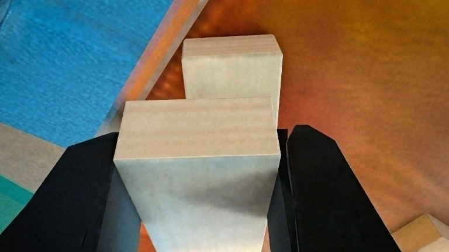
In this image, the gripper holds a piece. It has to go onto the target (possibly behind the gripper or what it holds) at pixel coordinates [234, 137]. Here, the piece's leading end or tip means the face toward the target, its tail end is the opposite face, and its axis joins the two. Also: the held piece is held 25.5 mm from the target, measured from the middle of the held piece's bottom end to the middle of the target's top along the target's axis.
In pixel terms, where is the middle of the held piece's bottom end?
[206, 177]
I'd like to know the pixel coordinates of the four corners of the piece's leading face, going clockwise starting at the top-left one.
[125, 100], [271, 95], [254, 222], [168, 225]
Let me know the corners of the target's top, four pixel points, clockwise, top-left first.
[179, 57], [284, 51], [273, 194], [197, 199]
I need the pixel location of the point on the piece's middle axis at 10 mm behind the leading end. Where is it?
[206, 211]
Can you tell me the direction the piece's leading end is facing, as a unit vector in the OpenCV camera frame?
[-0.03, -0.77, 0.64]
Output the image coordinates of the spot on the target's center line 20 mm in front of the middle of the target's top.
[239, 179]
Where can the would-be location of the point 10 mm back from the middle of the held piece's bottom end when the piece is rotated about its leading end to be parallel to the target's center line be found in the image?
[207, 206]
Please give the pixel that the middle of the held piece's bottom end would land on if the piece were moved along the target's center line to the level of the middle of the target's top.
[205, 121]
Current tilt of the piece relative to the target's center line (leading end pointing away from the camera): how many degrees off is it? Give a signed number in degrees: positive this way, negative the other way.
-13
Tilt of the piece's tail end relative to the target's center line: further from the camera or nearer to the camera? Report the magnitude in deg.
further, 13°
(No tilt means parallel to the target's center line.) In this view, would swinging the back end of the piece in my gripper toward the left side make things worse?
Yes
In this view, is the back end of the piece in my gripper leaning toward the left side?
Yes
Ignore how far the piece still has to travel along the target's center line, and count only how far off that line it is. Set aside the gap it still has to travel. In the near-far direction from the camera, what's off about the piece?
It's too near the camera.
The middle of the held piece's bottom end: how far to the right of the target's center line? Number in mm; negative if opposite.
-9
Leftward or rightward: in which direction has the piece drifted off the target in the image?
Leftward
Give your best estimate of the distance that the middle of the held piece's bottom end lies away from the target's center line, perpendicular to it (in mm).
12 mm
